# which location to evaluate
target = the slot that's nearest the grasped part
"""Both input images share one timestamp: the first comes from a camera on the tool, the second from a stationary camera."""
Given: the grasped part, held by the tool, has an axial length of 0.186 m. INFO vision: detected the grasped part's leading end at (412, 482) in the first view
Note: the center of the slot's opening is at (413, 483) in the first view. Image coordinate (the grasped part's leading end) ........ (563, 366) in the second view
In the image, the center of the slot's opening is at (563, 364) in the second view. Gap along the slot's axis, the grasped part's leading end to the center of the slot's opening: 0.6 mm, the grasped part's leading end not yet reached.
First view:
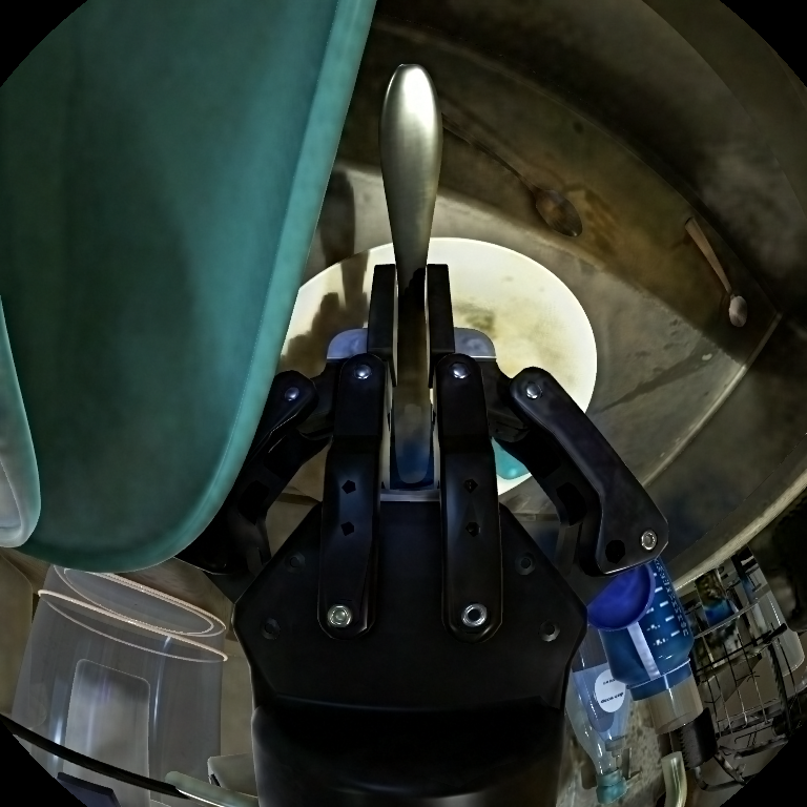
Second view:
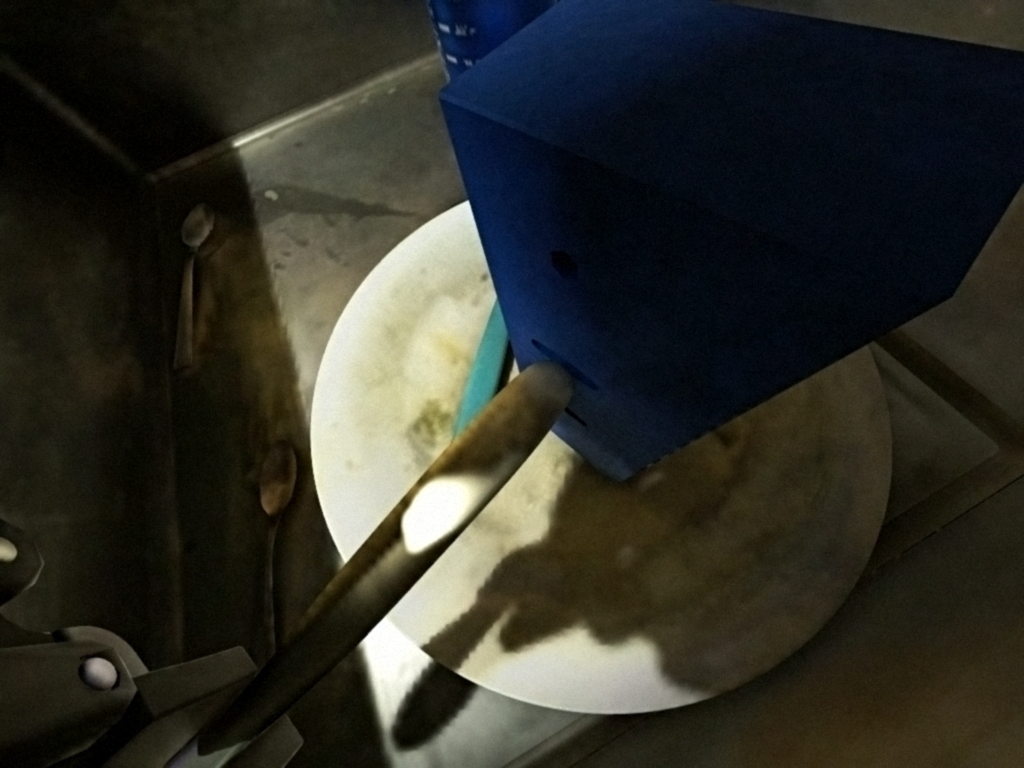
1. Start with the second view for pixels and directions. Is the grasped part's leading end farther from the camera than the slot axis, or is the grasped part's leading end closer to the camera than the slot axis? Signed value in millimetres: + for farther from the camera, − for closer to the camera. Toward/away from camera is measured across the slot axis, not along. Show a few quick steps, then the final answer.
The second view: leading end at (563, 366), slot at (563, 364)
The first view: leading end at (412, 482), slot at (413, 483)
Let g be the gap along the axis, d the offset away from the second view's camera, and s the offset to the right in the second view
s ≈ 0.5 mm
In the second view it looks 0.5 mm out along the axis: 0.94 g + 0.34 d = 0.5
In the first view it looks 0.3 mm out along the axis: 0.58 g + 0.8 d + 0.12 s = 0.3
Solving: g = 0.6 mm, d = -0.1 mm
Answer: -0.1
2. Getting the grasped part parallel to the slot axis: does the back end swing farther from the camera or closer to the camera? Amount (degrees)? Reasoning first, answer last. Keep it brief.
Leading end at (563, 366)
50 mm back along its center line: (421, 522)
If it were straight, that would be at (416, 526)
The difference has a component of 6.0 px farther from the camera
At about 1.43 px/mm, that's 6.0 / 1.43 = 4.2 mm
Its back end leans asin(4.2 / 50) = 5° that way, so its leading end points closer to the camera
Answer: closer, 5°
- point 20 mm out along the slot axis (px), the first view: (413, 459)
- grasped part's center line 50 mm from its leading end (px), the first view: (413, 408)
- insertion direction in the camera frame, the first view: [0.02, 0.75, 0.66]
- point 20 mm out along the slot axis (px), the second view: (509, 422)
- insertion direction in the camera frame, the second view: [0.68, -0.71, 0.19]
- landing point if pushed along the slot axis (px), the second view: (564, 365)
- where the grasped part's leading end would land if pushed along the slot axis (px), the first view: (412, 483)
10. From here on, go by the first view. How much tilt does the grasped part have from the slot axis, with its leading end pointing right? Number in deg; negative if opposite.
0
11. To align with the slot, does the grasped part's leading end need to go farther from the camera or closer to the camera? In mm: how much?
farther, 0.1 mm
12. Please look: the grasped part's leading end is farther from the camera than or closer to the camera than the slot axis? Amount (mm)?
closer, 0.1 mm
